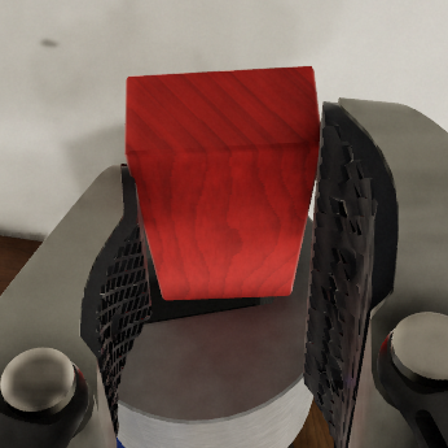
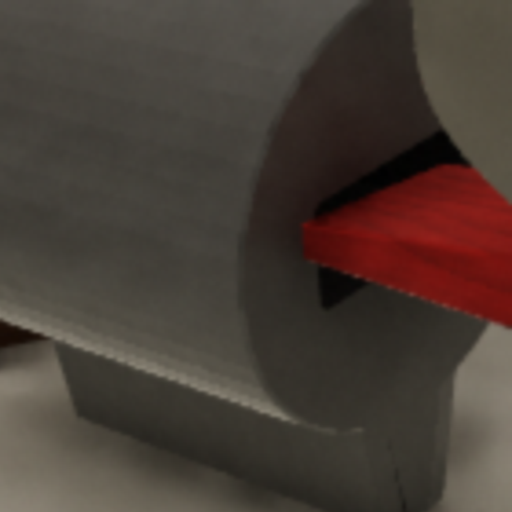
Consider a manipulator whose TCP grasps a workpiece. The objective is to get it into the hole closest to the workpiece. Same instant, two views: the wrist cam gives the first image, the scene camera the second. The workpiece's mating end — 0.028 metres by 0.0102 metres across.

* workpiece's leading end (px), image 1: (226, 288)
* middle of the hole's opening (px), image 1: (194, 282)
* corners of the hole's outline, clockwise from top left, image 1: (116, 263), (261, 239), (276, 302), (124, 327)
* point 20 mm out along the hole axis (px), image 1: (189, 241)
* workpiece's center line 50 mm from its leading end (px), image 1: (222, 171)
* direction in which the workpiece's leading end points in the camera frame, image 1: [0.08, 0.47, 0.88]
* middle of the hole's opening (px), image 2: (402, 208)
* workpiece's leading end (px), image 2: (371, 210)
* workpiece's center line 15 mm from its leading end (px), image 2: (470, 232)
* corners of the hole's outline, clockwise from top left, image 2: (313, 206), (481, 104), (485, 210), (321, 313)
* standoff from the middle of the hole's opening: 1 mm
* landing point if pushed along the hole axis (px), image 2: (367, 209)
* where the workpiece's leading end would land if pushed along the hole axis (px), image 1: (226, 289)

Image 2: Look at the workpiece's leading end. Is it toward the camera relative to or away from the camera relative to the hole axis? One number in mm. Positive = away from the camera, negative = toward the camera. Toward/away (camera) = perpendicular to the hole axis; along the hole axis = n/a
-7

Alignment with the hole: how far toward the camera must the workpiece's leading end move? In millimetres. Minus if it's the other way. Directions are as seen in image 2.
-7

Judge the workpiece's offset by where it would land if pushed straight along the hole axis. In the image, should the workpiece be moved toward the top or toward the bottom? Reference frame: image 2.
Top

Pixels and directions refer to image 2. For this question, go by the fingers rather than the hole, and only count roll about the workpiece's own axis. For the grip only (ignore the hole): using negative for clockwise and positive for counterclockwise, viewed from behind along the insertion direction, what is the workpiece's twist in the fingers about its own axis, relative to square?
2°

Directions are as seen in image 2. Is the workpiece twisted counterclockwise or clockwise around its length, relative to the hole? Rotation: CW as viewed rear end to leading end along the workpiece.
clockwise

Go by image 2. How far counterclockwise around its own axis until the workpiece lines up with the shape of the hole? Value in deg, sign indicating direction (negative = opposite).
8
